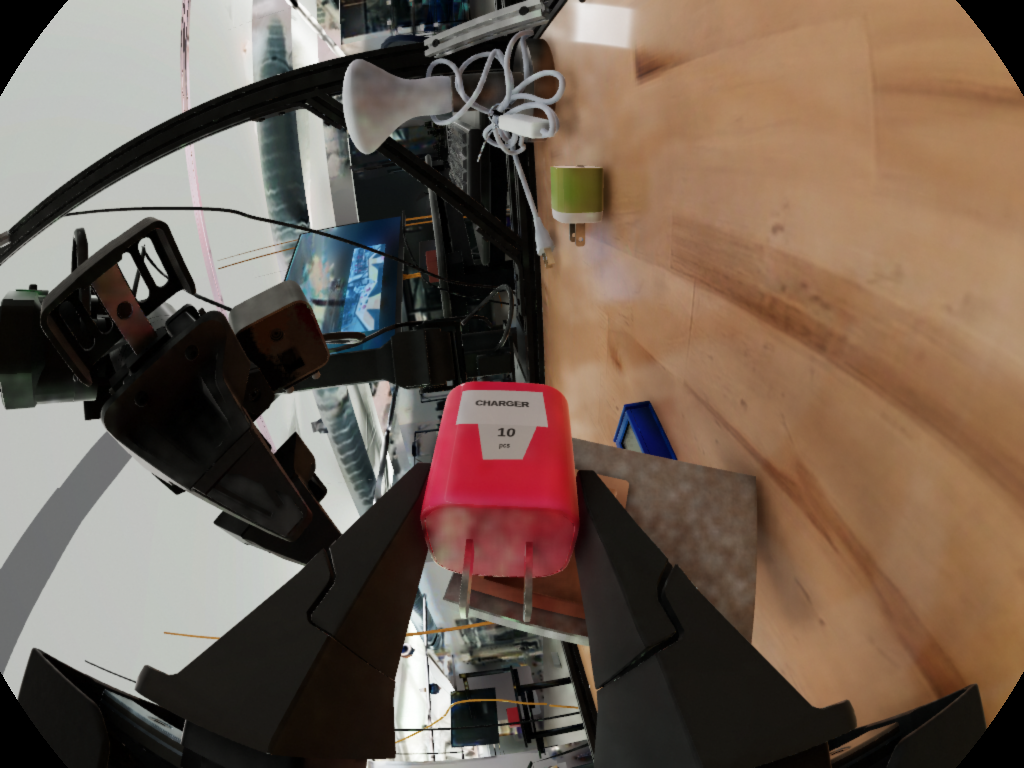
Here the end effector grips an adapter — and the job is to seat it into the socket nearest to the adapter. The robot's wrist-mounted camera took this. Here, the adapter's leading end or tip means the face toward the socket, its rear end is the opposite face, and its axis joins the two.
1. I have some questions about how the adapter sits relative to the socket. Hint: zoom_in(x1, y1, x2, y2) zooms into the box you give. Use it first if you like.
zoom_in(230, 318, 680, 768)
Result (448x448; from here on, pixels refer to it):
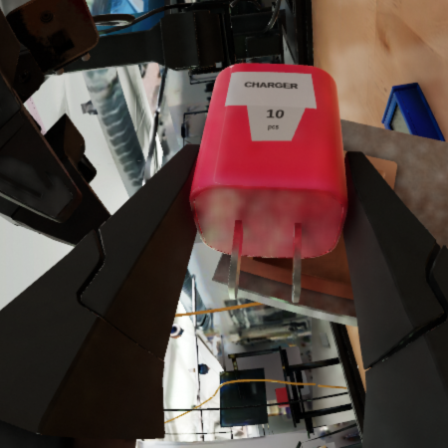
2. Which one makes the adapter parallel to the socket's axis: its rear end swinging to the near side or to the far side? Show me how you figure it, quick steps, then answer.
If it were straight, the adapter would be seen about 22° from end-on
It's seen about 33° from end-on
Its rear end leans 33 - 22 = 11° to the far side, so its leading end points to the near side
Answer: near side
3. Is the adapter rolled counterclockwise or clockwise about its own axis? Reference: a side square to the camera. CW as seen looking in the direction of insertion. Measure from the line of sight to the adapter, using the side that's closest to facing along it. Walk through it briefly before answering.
Across its leading end, its midline runs from (228, 195) to (316, 198)
Square to the camera, that would run from (228, 197) to (316, 197)
So it's rolled about 3° clockwise
Answer: clockwise
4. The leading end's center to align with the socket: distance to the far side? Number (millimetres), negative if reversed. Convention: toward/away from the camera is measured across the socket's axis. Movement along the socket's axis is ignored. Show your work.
Leading end at (272, 197), socket at (321, 213)
Gap along the axis ≈ 10.0 mm
Pushed straight in, it lands at (273, 209)
Its miss has a component of 0.4 px to the far side
Scale that way ≈ 3.06 px/mm
Offset = 0.4 / 3.06 = 0.1 mm
Answer: -0.1
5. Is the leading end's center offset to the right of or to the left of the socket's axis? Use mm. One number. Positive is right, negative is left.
-14.4
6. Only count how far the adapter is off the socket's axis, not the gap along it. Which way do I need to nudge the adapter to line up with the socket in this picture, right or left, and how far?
Right, 14.4 mm
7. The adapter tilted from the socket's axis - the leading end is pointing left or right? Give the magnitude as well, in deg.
0°
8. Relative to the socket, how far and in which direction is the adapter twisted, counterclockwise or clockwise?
It's twisted 15° counterclockwise.
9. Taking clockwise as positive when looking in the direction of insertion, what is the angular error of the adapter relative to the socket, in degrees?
-15°
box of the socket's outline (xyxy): [247, 147, 385, 287]
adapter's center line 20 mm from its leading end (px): (272, 153)
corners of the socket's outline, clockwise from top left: (285, 147), (385, 171), (362, 287), (247, 258)
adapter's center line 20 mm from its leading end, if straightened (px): (270, 166)
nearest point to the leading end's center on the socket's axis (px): (323, 202)
